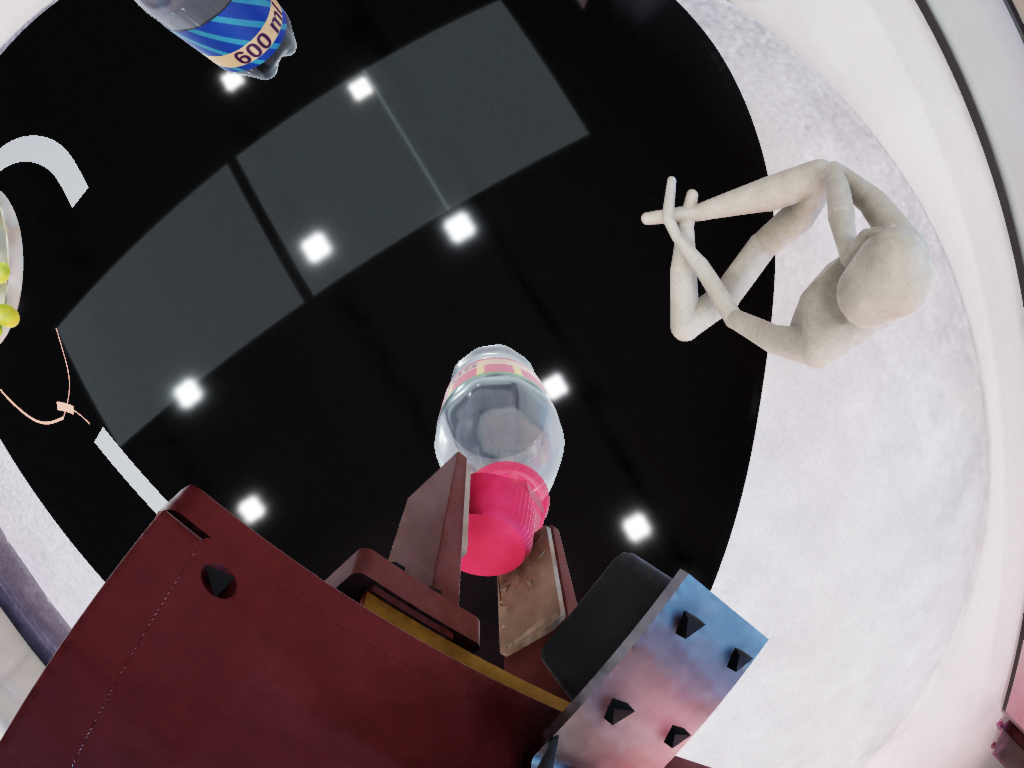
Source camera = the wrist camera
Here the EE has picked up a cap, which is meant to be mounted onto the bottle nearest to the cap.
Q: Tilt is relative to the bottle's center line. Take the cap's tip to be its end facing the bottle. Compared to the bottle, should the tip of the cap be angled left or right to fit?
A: Left.
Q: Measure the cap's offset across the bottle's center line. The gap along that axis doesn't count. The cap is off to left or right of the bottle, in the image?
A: Left
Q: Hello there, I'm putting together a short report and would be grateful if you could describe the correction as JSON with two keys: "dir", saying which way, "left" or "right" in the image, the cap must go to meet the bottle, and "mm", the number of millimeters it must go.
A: {"dir": "right", "mm": 6.3}
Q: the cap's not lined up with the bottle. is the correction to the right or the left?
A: to the right
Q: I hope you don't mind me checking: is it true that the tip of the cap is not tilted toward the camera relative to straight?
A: No
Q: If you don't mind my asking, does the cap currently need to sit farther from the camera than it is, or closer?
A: farther
